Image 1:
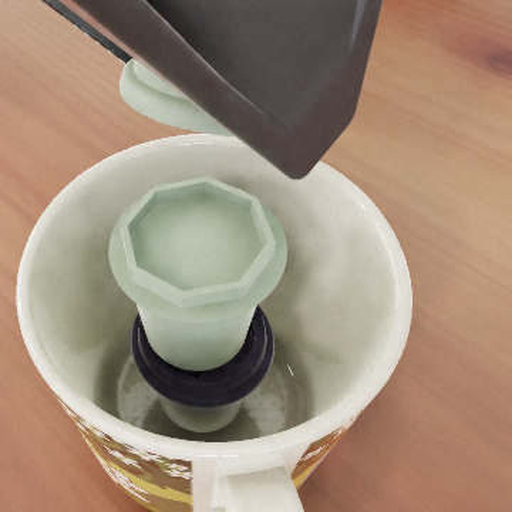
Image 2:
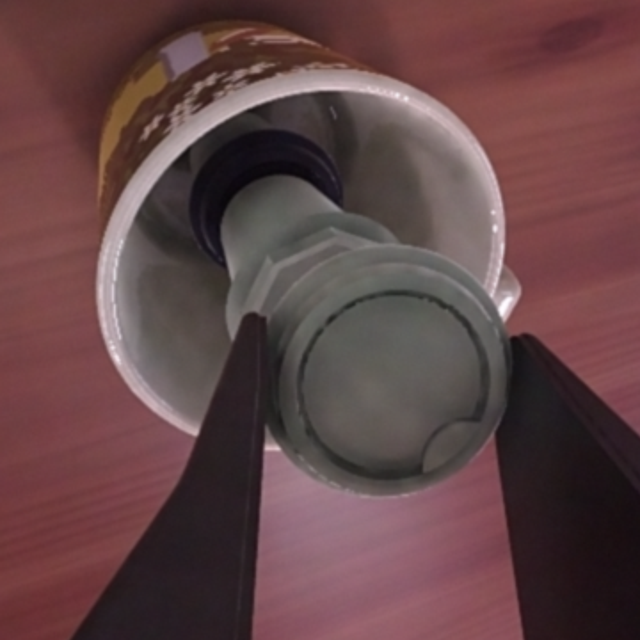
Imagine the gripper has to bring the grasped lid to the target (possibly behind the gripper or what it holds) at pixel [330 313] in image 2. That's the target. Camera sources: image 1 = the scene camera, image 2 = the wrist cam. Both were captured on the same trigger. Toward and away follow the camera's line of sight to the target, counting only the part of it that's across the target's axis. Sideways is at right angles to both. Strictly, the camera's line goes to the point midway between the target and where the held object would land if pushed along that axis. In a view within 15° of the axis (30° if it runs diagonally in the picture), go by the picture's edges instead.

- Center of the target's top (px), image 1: (195, 233)
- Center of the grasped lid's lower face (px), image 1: (228, 92)
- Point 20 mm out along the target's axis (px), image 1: (195, 164)
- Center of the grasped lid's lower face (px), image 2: (385, 370)
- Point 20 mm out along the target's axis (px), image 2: (371, 378)
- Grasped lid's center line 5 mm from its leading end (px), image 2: (392, 381)
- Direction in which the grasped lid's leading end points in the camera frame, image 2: [-0.15, -0.15, 0.98]
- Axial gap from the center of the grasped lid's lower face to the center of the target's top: 29.7 mm
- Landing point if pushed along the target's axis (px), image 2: (320, 272)
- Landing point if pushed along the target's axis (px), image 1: (222, 206)

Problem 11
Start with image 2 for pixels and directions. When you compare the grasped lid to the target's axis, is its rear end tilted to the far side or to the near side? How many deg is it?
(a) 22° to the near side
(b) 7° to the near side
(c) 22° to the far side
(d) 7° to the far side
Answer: a

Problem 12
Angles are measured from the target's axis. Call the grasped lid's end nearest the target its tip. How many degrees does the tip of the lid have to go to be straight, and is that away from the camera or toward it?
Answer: 22°, toward the camera

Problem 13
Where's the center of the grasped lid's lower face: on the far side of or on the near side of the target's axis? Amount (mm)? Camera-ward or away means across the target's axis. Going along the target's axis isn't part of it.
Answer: 8.5 mm to the near side

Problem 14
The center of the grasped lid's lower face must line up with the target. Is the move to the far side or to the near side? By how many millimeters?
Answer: 8.5 mm to the far side

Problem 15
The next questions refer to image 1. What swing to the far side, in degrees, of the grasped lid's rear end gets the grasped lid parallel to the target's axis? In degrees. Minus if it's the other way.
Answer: -21

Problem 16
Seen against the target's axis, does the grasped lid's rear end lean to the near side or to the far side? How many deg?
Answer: 21° to the far side
